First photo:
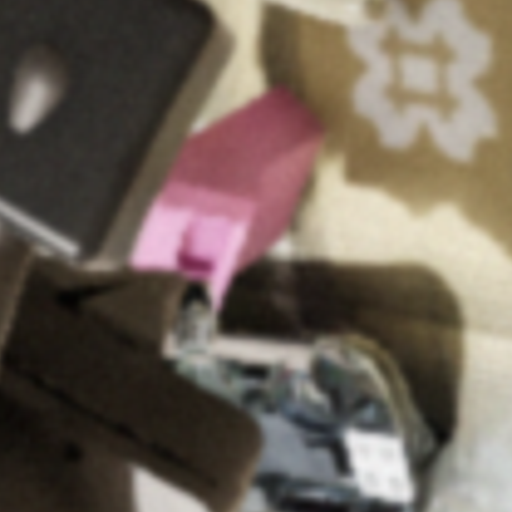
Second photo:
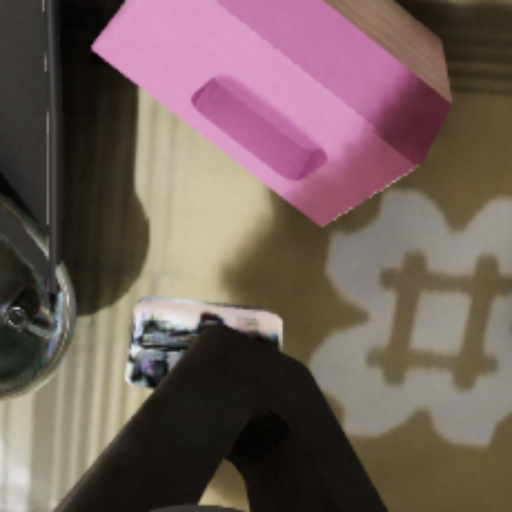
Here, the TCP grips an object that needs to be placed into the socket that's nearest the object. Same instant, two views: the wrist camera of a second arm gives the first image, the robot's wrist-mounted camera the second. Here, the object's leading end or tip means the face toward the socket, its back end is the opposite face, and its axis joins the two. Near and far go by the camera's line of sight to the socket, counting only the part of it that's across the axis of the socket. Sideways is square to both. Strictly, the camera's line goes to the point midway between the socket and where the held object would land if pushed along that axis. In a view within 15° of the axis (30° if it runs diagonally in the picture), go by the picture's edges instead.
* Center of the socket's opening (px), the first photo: (202, 244)
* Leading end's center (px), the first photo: (195, 308)
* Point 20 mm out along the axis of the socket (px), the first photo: (200, 299)
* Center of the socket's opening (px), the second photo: (259, 128)
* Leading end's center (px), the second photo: (204, 325)
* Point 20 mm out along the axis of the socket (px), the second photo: (192, 235)
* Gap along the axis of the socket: 30.9 mm
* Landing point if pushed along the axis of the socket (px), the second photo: (308, 151)
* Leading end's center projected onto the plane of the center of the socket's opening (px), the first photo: (200, 222)
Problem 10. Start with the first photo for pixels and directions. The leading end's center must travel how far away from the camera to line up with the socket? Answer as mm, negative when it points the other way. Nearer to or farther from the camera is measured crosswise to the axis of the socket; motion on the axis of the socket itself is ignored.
7.6
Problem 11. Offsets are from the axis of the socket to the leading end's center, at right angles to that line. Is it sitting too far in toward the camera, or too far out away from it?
Too far in toward the camera
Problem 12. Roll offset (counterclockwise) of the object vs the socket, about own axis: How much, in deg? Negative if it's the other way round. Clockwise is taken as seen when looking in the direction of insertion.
21
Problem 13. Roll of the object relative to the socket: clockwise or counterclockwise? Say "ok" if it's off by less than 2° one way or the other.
Counterclockwise
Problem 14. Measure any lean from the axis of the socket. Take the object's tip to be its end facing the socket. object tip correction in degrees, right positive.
-13
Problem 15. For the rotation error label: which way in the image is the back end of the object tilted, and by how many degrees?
Left, 13°
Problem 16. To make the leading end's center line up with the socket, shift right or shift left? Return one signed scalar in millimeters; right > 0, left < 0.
1.1
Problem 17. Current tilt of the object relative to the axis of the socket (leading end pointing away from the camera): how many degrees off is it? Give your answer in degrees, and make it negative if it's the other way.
24
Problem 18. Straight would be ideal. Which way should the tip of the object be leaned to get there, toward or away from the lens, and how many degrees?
Toward the lens, 24°
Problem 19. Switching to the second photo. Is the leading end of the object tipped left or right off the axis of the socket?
Left
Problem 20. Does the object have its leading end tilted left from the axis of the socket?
Yes
